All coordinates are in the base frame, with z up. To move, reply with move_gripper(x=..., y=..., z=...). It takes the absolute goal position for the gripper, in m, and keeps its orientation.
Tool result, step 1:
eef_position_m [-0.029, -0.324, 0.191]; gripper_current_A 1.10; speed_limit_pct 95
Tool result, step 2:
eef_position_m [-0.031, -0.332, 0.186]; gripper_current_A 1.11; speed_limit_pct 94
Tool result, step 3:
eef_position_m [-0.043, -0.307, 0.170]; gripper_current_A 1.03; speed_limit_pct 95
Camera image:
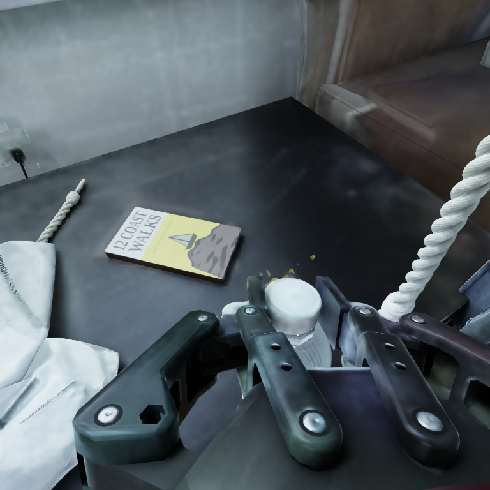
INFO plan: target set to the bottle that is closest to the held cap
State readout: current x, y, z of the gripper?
[-0.043, -0.307, 0.170]

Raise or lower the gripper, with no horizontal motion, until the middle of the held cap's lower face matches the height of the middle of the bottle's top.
move_gripper(x=-0.043, y=-0.307, z=0.166)

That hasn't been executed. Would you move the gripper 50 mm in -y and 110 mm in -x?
move_gripper(x=-0.153, y=-0.357, z=0.170)

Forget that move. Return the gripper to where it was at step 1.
move_gripper(x=-0.029, y=-0.324, z=0.191)
